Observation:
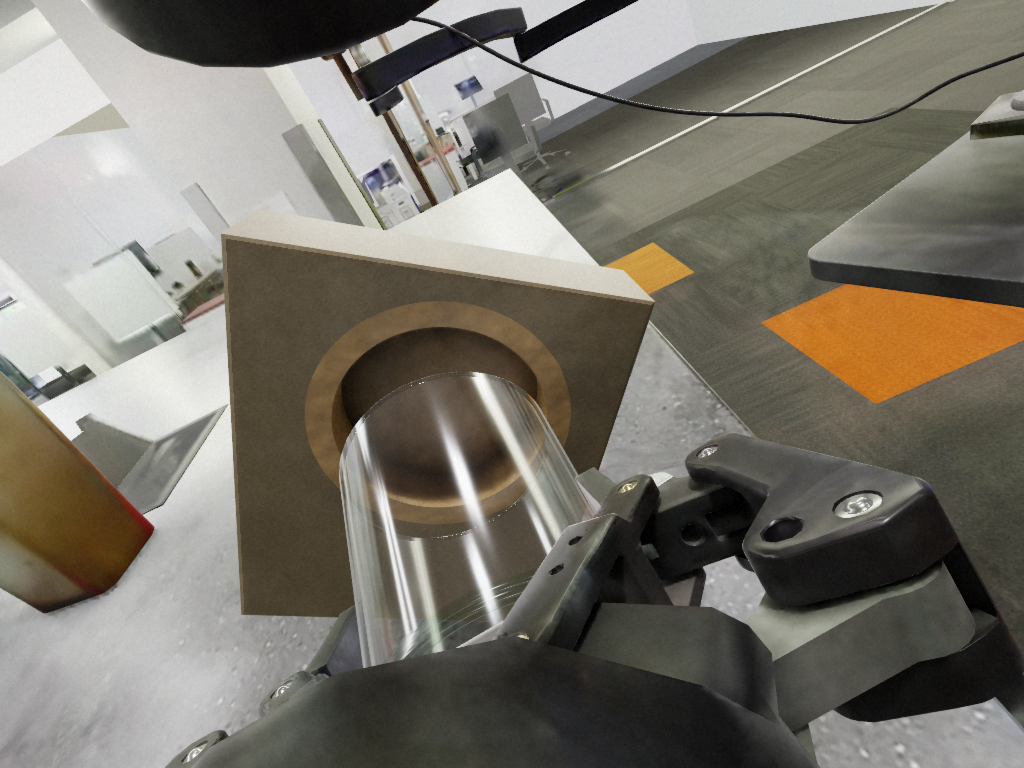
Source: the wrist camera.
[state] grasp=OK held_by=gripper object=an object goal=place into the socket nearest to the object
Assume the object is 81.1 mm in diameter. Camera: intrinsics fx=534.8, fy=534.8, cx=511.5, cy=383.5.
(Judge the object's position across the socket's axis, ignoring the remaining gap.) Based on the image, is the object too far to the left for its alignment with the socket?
No

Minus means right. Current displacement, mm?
-2.4 mm

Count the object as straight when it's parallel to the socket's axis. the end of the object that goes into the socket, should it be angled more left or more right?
right

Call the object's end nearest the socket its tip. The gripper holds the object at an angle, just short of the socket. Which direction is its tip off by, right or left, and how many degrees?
Left, 11.4 degrees

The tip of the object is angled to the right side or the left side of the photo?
It is angled to the left side.

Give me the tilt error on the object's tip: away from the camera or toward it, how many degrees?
Toward the camera, 2.8°

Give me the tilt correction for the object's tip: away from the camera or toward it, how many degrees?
Away from the camera, 2.8°

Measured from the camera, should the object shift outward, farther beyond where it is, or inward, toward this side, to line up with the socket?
Inward

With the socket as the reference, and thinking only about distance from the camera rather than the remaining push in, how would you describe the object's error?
Further from the camera than the target
